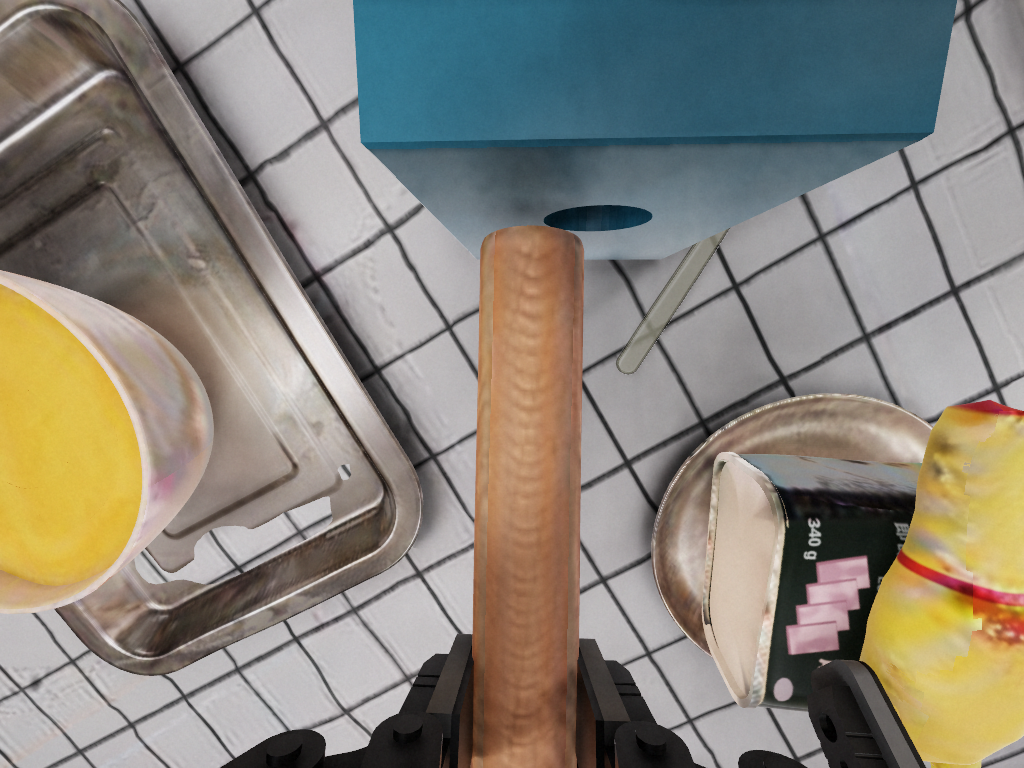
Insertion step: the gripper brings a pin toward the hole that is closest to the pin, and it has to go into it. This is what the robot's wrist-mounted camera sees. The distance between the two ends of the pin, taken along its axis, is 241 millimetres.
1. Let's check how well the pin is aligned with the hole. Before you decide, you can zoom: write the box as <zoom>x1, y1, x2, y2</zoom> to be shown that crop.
<zoom>240, 80, 810, 650</zoom>
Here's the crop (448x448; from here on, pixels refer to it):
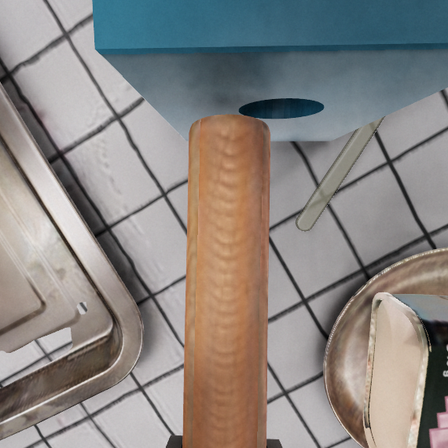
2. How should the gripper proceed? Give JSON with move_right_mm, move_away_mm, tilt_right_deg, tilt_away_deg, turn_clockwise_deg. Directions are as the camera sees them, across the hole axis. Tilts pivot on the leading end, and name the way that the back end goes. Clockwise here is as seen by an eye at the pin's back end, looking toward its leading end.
{"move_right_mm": 15.9, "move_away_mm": 3.4, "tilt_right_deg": 0, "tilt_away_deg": 9, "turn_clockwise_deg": 0}
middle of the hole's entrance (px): (280, 110)
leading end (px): (229, 127)
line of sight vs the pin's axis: 70 deg
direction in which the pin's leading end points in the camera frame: [0.02, -1.00, -0.01]
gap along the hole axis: 6 mm
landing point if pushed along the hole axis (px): (229, 108)
